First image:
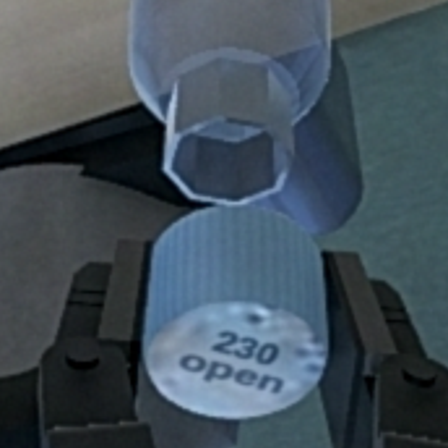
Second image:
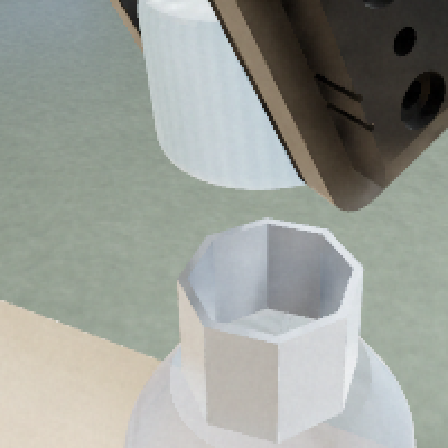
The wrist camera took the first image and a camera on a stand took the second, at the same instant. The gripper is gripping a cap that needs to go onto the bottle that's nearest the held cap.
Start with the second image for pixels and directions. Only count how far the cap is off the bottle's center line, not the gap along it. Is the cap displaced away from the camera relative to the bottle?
Yes
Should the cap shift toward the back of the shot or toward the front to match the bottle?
Toward the front
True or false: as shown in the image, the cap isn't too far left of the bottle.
True
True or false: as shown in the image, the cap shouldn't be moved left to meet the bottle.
False
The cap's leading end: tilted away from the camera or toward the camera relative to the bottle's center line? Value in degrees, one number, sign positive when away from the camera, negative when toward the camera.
4
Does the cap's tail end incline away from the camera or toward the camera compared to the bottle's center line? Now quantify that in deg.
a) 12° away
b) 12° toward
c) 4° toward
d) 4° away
c
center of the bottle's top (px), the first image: (228, 163)
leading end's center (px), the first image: (235, 266)
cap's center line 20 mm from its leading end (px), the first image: (236, 352)
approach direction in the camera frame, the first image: [-0.01, -0.64, 0.77]
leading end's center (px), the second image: (277, 119)
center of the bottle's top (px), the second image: (271, 273)
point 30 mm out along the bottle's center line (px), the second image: (272, 96)
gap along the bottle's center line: 25 mm
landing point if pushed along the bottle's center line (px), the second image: (276, 261)
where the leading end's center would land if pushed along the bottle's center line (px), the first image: (235, 170)
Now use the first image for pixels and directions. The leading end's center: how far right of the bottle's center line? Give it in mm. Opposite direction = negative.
2
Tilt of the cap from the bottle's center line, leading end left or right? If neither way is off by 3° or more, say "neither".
neither
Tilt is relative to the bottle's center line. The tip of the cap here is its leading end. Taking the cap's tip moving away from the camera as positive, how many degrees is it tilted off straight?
7°
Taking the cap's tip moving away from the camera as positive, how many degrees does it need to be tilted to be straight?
-7°
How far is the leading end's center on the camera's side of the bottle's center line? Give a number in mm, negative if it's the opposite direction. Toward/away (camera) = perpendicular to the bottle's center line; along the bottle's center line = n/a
-2
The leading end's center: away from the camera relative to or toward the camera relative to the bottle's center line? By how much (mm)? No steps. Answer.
away, 2 mm
